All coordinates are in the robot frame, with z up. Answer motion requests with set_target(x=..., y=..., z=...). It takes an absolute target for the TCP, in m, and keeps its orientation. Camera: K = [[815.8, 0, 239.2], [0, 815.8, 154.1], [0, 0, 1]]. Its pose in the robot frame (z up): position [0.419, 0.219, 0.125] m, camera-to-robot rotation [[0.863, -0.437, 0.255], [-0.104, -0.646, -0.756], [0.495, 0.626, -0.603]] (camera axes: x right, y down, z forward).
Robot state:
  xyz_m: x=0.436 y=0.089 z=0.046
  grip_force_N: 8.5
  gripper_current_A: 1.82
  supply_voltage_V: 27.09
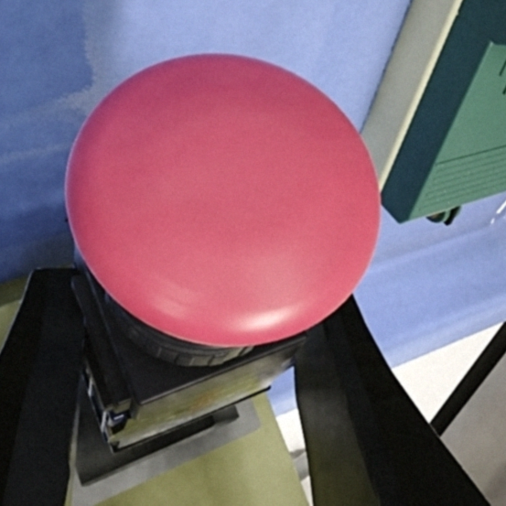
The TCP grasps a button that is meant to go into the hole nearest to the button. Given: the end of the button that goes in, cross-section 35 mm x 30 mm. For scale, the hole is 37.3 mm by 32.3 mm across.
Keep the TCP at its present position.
set_target(x=0.436, y=0.089, z=0.046)
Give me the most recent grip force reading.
8.5 N
